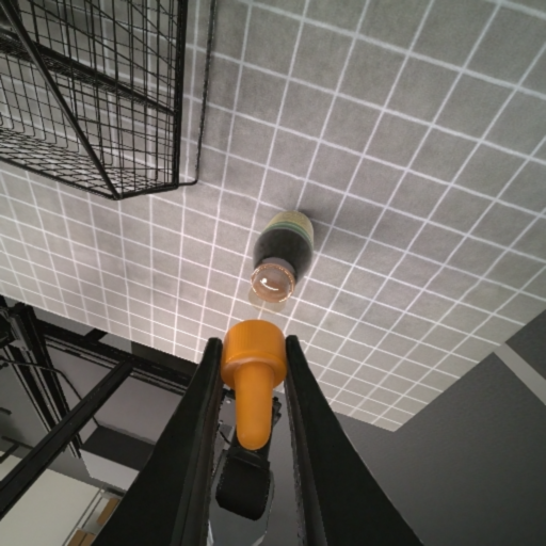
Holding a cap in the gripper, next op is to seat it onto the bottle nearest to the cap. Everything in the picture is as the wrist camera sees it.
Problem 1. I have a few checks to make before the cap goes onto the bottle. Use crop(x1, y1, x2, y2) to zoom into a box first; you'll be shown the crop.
crop(150, 190, 430, 470)
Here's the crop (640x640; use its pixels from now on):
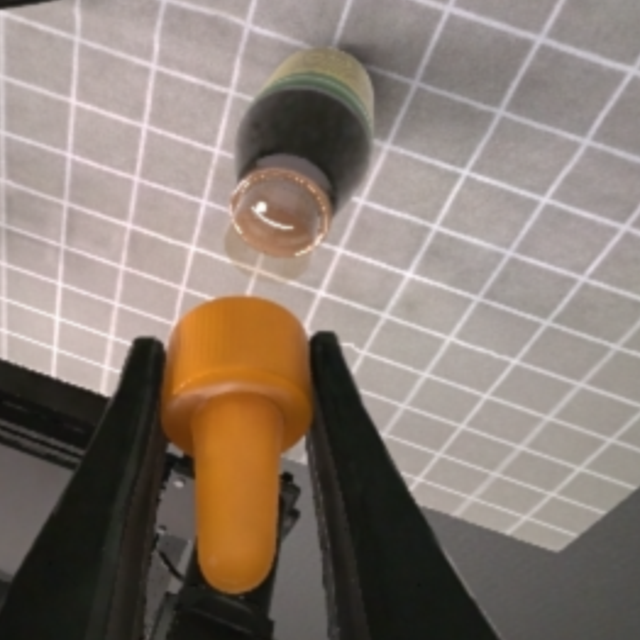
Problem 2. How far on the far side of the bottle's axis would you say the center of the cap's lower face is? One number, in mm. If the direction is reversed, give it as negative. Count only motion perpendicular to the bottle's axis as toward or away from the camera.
+8
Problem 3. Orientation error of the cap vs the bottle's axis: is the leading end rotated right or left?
left
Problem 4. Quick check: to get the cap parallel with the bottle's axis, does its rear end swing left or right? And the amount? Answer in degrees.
left, 14 degrees
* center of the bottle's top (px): [277, 220]
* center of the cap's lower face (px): [239, 347]
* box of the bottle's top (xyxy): [235, 181, 320, 255]
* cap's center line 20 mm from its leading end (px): [238, 428]
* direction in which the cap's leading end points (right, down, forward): [-0.07, -0.47, 0.88]
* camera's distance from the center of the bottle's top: 14.0 cm
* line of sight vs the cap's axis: 47 degrees
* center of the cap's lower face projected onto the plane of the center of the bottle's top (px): [274, 241]
